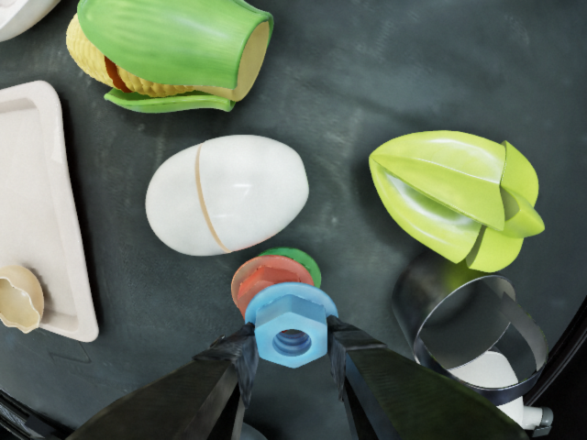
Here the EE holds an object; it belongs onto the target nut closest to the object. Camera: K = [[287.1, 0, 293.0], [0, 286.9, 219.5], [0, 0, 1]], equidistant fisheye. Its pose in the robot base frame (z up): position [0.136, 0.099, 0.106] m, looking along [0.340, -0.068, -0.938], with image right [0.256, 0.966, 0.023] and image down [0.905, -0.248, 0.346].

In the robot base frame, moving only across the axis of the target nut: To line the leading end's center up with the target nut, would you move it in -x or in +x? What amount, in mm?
-x, 4 mm
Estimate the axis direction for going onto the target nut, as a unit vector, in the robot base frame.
[0.00, 0.00, -1.00]
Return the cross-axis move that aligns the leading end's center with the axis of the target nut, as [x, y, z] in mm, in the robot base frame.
[-4.2, -6.4, 0.0]
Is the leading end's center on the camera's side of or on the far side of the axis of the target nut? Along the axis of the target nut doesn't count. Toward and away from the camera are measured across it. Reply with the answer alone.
far side
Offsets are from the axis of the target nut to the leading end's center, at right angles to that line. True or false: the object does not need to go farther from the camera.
True
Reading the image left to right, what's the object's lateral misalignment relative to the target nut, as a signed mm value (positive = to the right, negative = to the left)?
+7 mm
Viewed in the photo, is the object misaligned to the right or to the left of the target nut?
Right
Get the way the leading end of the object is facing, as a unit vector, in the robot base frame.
[0.02, 0.00, -1.00]
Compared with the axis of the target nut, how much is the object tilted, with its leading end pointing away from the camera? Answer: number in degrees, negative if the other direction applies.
1
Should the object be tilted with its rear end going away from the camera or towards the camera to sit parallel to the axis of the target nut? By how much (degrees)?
away, 1°
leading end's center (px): [291, 319]
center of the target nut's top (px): [271, 310]
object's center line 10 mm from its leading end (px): [291, 337]
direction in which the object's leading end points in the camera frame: [-0.02, -0.33, 0.94]
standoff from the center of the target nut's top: 3 mm
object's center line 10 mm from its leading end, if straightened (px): [292, 337]
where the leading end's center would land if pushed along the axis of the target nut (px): [291, 314]
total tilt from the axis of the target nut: 1°
